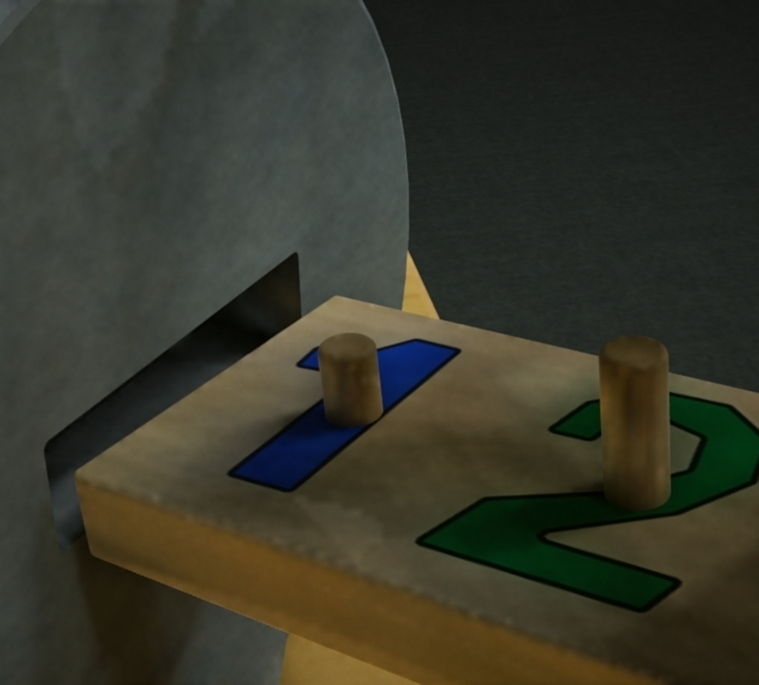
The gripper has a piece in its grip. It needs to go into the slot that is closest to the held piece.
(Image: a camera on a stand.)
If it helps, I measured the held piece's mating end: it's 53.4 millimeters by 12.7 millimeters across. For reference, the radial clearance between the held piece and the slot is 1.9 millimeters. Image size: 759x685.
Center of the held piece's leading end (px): x=220, y=414
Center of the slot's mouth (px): x=188, y=389
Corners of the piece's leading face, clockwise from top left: x=68, y=470, x=334, y=292, x=343, y=369, x=88, y=557
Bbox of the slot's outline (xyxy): [42, 249, 303, 554]
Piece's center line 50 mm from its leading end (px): x=545, y=513
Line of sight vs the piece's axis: 52 degrees
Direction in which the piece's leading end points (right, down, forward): [-0.81, -0.20, 0.56]
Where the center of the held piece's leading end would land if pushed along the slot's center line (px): x=187, y=404

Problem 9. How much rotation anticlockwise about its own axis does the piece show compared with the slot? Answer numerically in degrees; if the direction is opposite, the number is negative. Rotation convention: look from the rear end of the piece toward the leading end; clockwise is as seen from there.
0

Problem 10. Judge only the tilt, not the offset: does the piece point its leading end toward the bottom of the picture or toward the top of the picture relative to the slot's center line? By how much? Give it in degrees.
0 degrees

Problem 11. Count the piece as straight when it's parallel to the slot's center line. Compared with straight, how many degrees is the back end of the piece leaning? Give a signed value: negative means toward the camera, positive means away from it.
-8°

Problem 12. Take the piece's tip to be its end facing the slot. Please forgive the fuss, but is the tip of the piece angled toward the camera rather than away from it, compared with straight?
No

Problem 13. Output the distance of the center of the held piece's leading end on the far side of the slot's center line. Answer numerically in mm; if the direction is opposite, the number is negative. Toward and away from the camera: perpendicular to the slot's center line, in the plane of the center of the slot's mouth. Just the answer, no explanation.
+0.7

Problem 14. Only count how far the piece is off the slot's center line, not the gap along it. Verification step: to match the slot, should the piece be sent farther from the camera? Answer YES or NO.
NO
